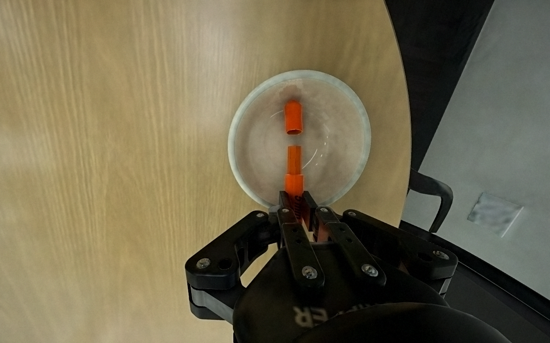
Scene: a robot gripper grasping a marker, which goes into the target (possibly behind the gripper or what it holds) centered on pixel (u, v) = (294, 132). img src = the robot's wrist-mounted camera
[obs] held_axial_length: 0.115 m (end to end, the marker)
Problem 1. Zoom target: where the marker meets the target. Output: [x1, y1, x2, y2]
[240, 100, 350, 210]
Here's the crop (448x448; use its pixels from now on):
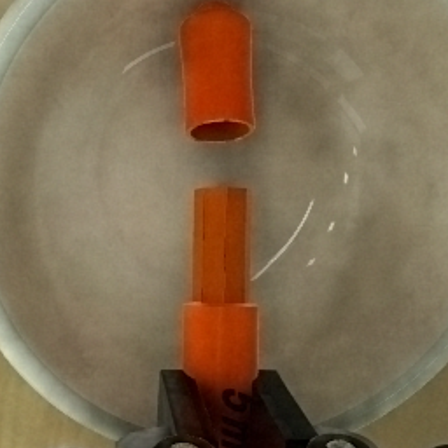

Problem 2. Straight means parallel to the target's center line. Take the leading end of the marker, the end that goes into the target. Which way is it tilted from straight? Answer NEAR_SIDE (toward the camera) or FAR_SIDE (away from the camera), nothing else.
NEAR_SIDE

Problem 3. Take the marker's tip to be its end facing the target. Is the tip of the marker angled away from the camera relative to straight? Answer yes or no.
no

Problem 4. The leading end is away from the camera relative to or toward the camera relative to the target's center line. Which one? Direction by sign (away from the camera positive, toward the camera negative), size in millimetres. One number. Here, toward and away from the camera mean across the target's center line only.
-10

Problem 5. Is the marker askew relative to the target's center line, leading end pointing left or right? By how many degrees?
right, 3.8°

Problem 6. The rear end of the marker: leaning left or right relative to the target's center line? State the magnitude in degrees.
left, 3.8°

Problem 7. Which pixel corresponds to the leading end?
(222, 189)

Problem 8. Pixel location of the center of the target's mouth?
(220, 131)

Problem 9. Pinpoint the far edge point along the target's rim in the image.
(220, 141)

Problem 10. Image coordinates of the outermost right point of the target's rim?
(250, 129)

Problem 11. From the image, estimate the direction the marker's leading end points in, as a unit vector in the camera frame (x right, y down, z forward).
[0.01, -1.00, -0.05]

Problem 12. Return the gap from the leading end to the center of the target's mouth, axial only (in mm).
18 mm

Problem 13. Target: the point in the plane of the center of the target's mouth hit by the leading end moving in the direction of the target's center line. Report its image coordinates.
(219, 117)
